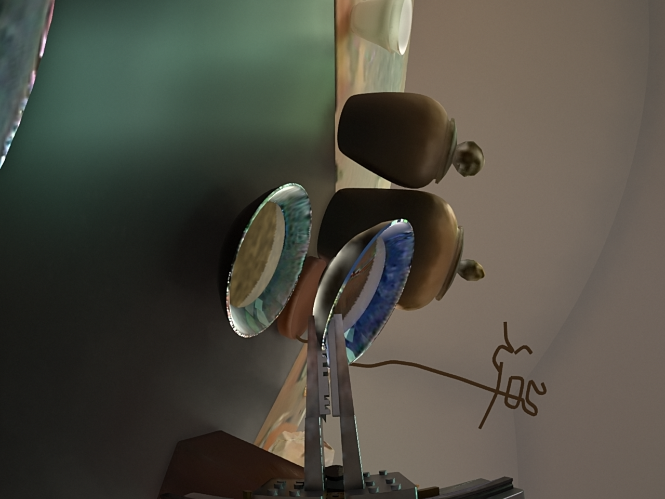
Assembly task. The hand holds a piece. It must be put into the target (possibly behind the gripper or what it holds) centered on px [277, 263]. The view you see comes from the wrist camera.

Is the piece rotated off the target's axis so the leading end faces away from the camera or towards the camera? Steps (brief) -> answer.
If it were straight, the piece would be seen about 78° from end-on
It's seen about 63° from end-on
Its tail end leans 78 - 63 = 15° towards the camera, so its leading end points away from the camera
So: away

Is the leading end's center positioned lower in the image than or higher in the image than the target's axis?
higher

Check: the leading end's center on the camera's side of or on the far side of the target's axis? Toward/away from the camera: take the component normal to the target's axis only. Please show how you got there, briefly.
Leading end at (334, 277), target at (277, 263)
Gap along the axis ≈ 28.5 mm
Pushed straight in, it lands at (288, 261)
Its miss has a component of 10.3 px away from the camera
Scale that way ≈ 0.69 px/mm
Offset = 10.3 / 0.69 = 14.9 mm
So: far side

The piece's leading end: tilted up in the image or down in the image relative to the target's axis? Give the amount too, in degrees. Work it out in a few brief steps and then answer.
Leading end at (334, 277)
20 mm back along its center line: (364, 293)
If it were straight, that would be at (368, 289)
The difference has a component of 4.8 px down in the image
At about 1.89 px/mm, that's 4.8 / 1.89 = 2.5 mm
Its tail end leans asin(2.5 / 20) = 7° that way, so its leading end points up in the image
So: 7 degrees up
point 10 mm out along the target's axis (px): (293, 269)
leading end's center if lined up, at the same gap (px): (326, 281)
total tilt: 17 degrees
